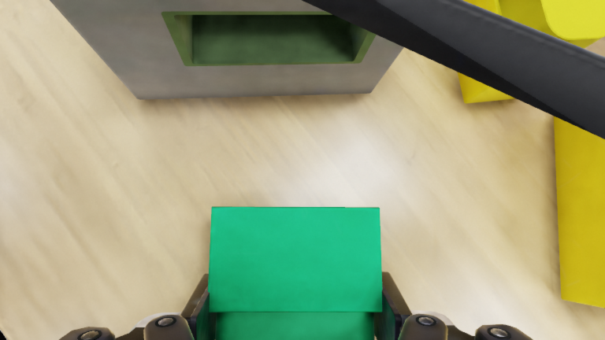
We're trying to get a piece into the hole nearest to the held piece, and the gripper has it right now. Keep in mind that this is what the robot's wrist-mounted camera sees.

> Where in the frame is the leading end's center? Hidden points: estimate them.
[295, 209]

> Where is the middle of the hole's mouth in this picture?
[276, 41]

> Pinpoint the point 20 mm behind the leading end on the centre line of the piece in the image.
[295, 258]

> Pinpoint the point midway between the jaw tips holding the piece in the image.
[295, 293]

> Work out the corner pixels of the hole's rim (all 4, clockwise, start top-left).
[173, 14], [377, 14], [353, 61], [192, 64]

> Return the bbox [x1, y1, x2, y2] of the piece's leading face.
[210, 206, 380, 211]

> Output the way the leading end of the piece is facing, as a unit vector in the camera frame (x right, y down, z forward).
[0.00, -0.99, 0.17]

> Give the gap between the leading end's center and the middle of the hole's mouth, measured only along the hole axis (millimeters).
57

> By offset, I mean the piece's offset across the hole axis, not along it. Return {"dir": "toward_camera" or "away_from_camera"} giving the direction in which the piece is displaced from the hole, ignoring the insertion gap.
{"dir": "away_from_camera"}

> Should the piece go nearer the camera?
Yes

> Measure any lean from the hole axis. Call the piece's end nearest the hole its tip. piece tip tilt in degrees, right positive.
4

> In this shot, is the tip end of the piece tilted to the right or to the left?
It's tilted to the right.

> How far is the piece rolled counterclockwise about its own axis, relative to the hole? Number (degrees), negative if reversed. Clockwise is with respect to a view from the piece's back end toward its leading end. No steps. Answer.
5

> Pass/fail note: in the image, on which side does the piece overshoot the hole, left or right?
Right

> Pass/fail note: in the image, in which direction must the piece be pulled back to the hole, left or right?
Left
